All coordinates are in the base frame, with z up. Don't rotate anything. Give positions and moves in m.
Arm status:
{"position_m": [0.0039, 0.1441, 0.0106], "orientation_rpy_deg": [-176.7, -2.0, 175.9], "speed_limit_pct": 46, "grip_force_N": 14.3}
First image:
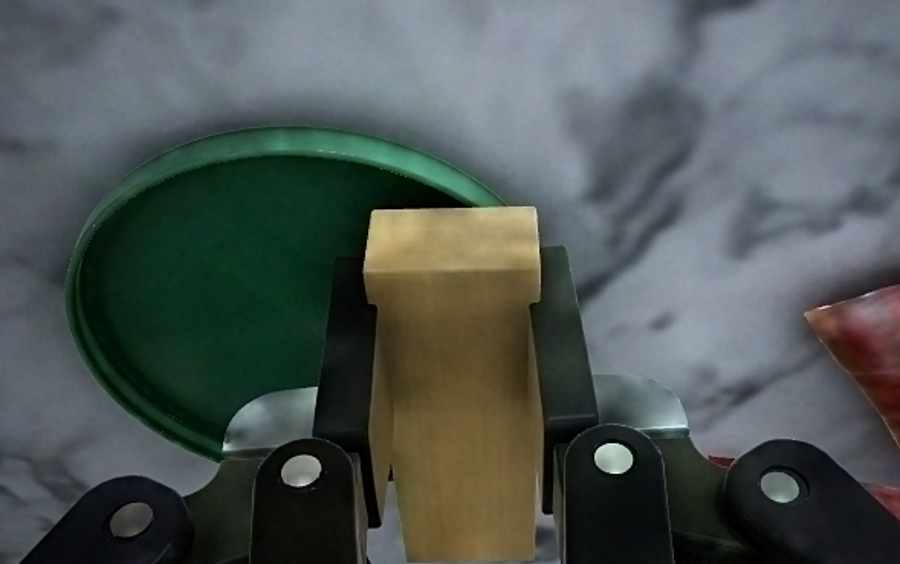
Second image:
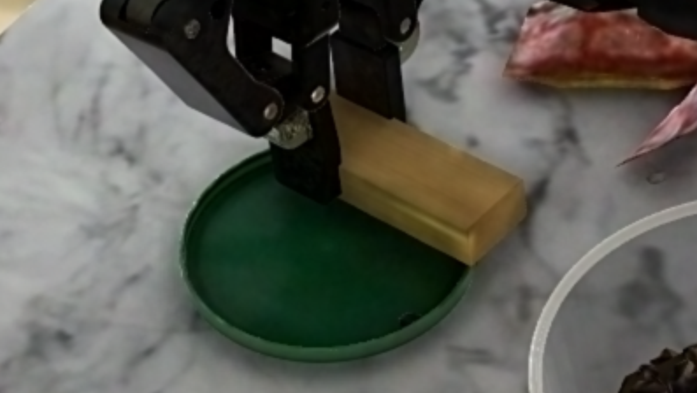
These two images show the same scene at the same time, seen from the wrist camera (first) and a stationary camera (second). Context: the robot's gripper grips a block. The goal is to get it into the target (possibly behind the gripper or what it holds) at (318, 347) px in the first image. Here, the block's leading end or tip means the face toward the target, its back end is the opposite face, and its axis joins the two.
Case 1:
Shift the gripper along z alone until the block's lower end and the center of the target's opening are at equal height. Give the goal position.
[0.0039, 0.1441, 0.0078]
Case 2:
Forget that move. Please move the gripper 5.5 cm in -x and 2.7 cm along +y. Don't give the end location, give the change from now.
[-0.0550, 0.0270, 0.0000]
